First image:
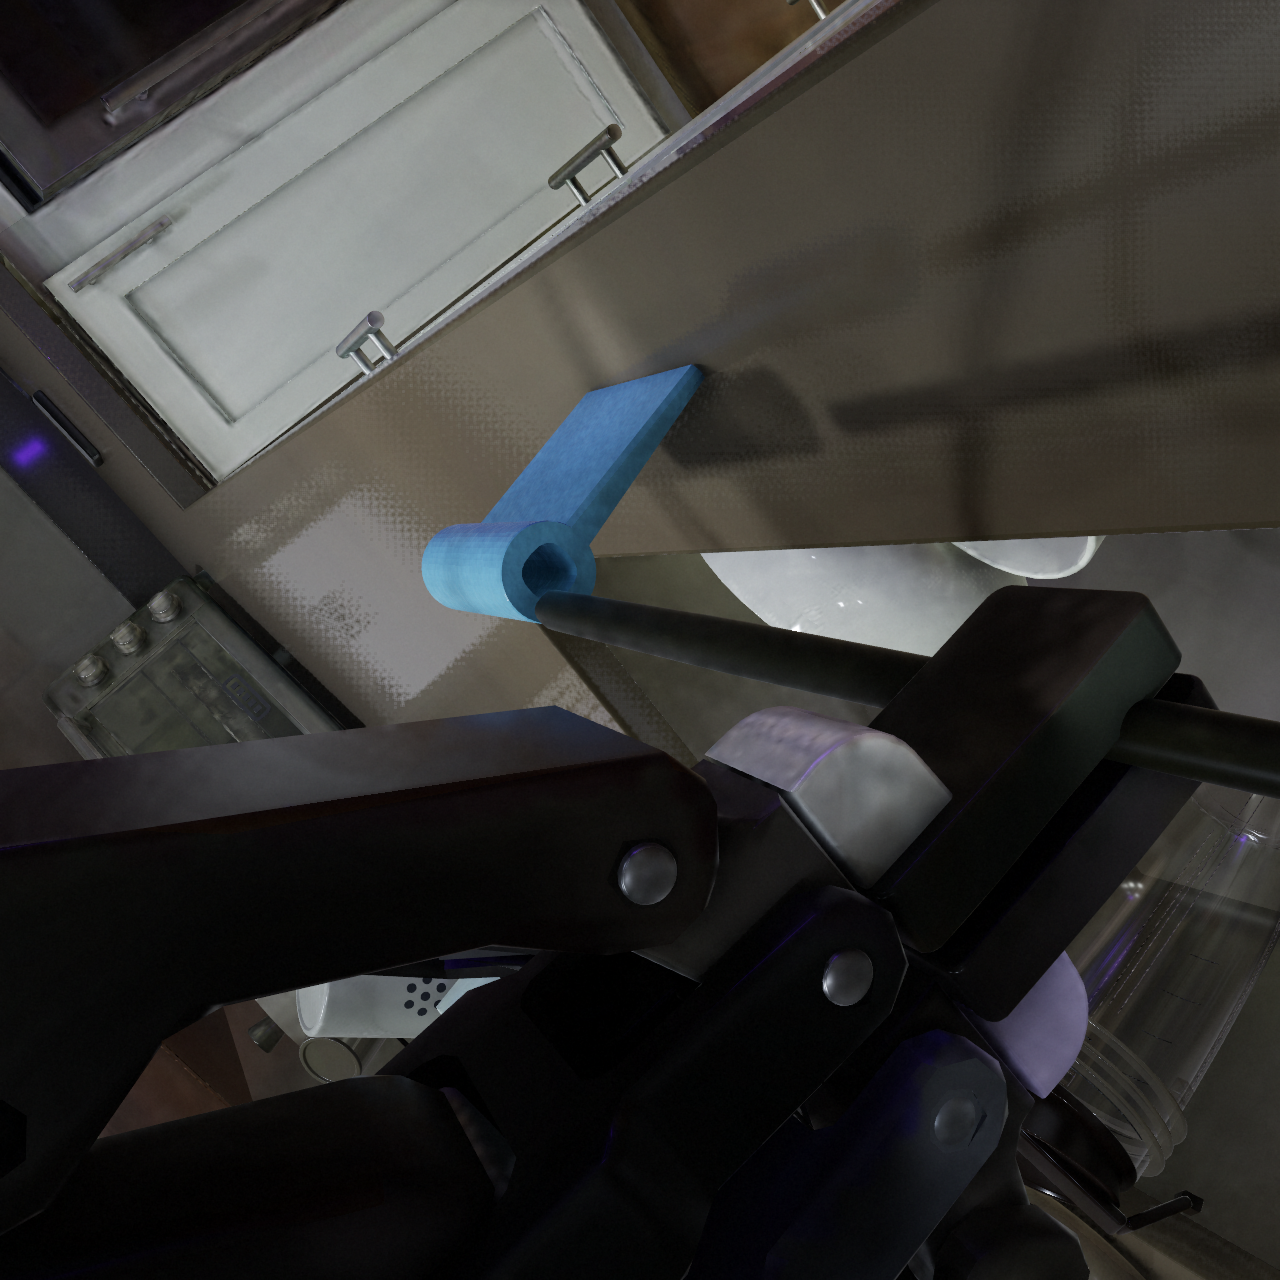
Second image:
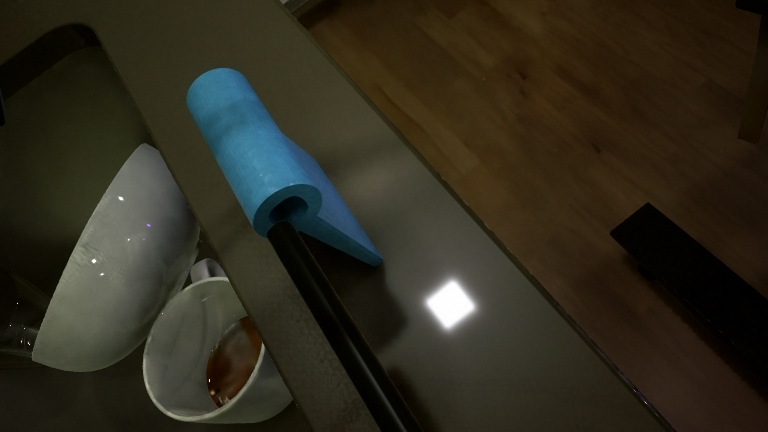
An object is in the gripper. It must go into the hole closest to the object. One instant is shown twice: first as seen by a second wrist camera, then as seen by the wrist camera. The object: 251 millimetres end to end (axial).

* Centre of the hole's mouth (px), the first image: (549, 572)
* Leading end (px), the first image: (551, 609)
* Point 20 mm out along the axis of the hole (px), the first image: (586, 574)
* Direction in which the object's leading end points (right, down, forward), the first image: [-0.39, -0.09, 0.92]
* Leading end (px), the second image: (278, 229)
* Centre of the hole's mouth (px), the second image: (288, 212)
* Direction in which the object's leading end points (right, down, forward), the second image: [-0.50, -0.64, 0.59]
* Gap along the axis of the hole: 8.7 mm
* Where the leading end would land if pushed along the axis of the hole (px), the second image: (267, 208)
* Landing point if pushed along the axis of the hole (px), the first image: (536, 607)

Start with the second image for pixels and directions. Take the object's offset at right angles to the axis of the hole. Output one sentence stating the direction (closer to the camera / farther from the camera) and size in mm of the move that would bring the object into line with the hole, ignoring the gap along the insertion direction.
Move it 6.6 mm farther from the camera.

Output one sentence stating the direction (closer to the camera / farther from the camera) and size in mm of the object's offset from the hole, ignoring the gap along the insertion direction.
The object is 6.6 mm closer to the camera.

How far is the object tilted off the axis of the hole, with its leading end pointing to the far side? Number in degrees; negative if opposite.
3

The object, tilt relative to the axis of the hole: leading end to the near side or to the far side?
Far side

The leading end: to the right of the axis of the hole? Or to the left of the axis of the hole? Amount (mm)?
4.9 mm left

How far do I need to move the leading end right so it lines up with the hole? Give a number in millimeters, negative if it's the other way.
4.9

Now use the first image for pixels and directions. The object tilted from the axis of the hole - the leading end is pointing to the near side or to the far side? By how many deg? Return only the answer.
3 degrees to the far side

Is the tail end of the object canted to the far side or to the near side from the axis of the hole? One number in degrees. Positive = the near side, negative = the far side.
3

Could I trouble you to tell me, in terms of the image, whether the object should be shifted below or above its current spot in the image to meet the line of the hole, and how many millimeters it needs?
Above, 7.9 mm
